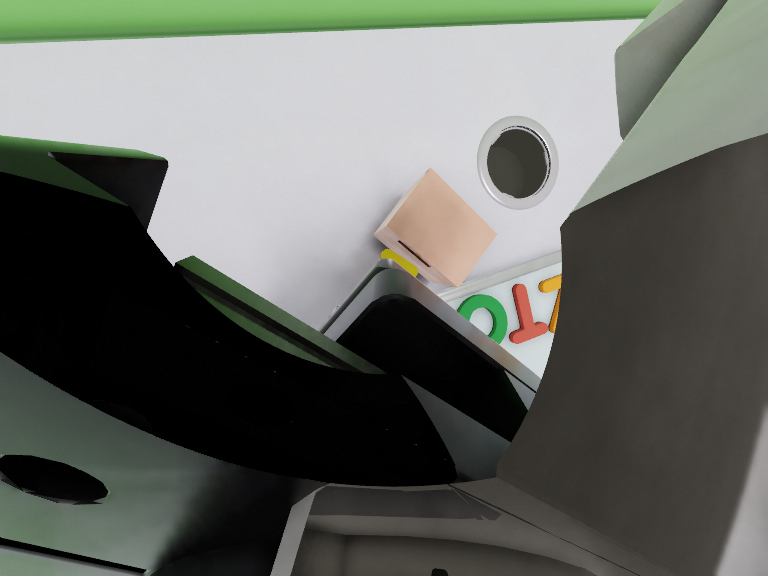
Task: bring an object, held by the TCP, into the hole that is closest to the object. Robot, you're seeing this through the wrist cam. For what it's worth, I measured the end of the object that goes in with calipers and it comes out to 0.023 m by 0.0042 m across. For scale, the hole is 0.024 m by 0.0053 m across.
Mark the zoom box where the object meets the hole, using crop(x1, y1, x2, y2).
crop(370, 190, 470, 290)
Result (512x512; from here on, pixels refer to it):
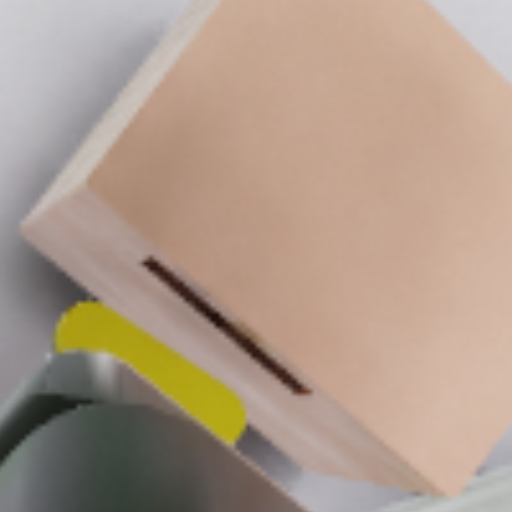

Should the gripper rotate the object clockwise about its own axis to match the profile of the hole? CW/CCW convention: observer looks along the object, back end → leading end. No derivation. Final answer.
Yes

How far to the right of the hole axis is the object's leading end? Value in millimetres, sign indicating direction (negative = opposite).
-4

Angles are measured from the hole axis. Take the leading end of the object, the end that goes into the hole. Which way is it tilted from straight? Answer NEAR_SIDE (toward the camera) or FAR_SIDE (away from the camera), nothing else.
FAR_SIDE

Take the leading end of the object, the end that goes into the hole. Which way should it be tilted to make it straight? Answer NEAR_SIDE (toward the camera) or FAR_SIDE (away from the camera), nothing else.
NEAR_SIDE

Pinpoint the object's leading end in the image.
(169, 350)

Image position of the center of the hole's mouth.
(227, 328)

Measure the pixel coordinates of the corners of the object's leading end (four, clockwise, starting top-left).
(94, 288), (255, 402), (240, 410), (84, 300)

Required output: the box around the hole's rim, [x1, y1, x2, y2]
[138, 256, 316, 395]

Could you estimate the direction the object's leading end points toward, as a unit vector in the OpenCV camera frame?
[0.52, -0.82, 0.23]

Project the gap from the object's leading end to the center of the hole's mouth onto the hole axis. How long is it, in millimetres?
6 mm

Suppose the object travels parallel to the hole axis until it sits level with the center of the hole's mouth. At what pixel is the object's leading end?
(203, 305)

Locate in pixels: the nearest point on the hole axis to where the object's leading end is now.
(194, 373)

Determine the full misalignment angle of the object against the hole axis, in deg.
11
